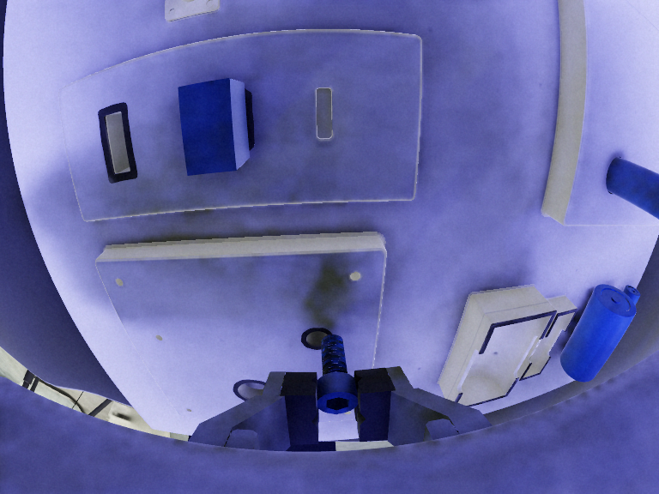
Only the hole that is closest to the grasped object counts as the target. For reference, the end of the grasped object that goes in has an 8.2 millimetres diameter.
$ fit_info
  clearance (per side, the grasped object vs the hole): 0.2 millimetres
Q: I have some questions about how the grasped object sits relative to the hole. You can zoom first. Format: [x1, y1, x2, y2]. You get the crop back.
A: [300, 310, 410, 420]
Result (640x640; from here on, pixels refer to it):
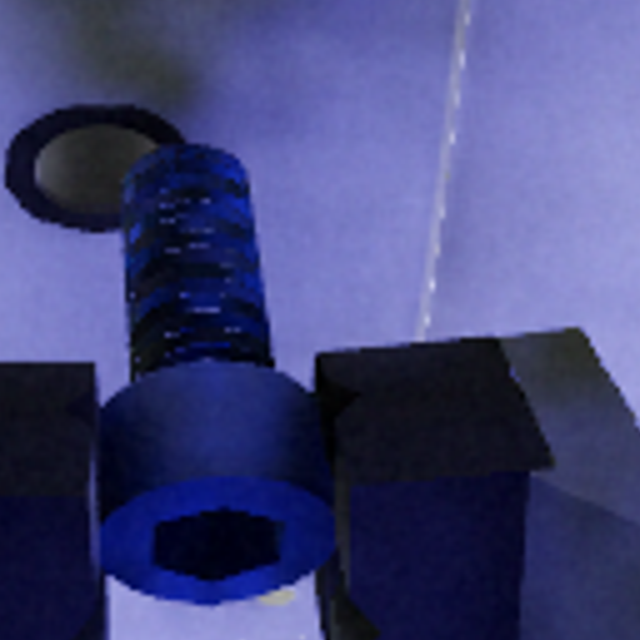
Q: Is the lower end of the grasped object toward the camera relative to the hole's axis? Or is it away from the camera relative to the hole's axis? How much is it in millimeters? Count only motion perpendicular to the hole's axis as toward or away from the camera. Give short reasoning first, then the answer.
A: Leading end at (184, 183), hole at (100, 171)
Gap along the axis ≈ 4.8 mm
Pushed straight in, it lands at (178, 130)
Its miss has a component of 34.9 px toward the camera
Scale that way ≈ 10.34 px/mm
Offset = 34.9 / 10.34 = 3.4 mm
Answer: toward, 3.4 mm
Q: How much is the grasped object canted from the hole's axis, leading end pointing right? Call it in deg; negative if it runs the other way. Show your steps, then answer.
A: Leading end at (184, 183)
20 mm back along its center line: (204, 428)
If it were straight, that would be at (209, 436)
The difference has a component of 5.0 px left
At about 18.24 px/mm, that's 5.0 / 18.24 = 0.3 mm
Its rear end leans asin(0.3 / 20) = 1° that way, so its leading end points right
Answer: +1
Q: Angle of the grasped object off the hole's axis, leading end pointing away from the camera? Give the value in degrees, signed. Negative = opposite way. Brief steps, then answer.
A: If it were straight, the grasped object would be seen about 47° from end-on
It's seen about 44° from end-on
Its rear end leans 47 - 44 = 3° toward the camera, so its leading end points away from the camera
Answer: +3
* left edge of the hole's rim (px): (34, 175)
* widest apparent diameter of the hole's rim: 132 px
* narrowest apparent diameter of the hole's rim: 89 px
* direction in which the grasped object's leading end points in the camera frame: [-0.05, -0.43, 0.90]
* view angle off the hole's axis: 46°
